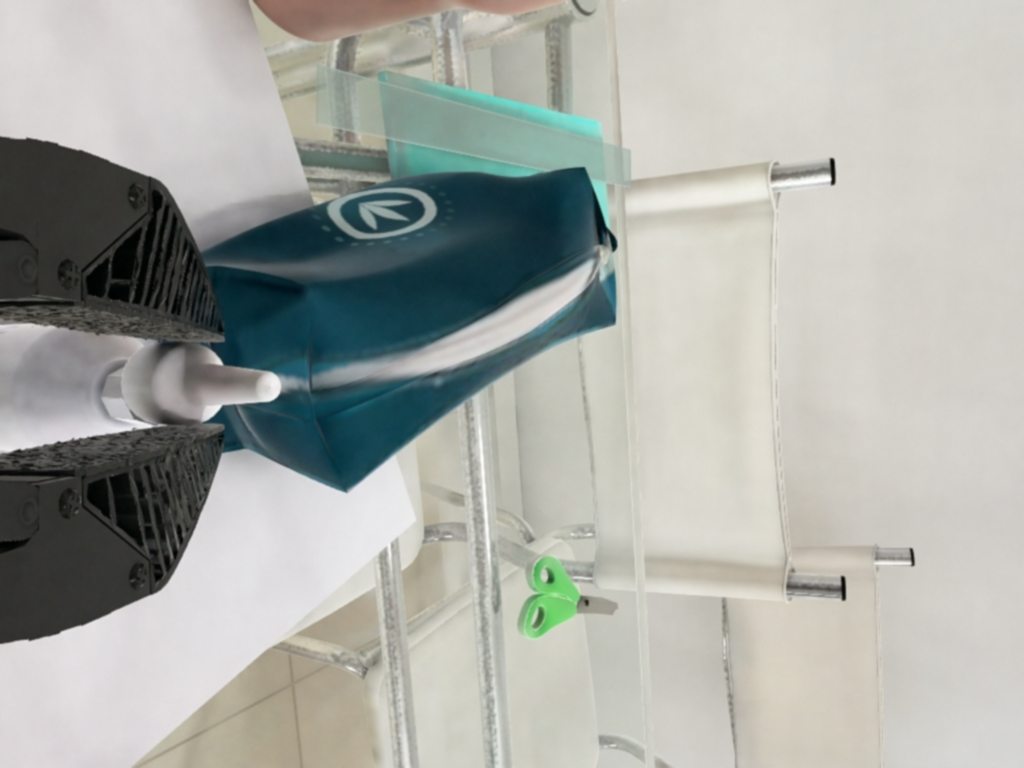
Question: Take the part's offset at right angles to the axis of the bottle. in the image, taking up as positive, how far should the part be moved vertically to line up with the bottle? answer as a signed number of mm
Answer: -3.1 mm

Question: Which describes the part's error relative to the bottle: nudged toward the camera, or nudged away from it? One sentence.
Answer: It's nudged toward the camera.
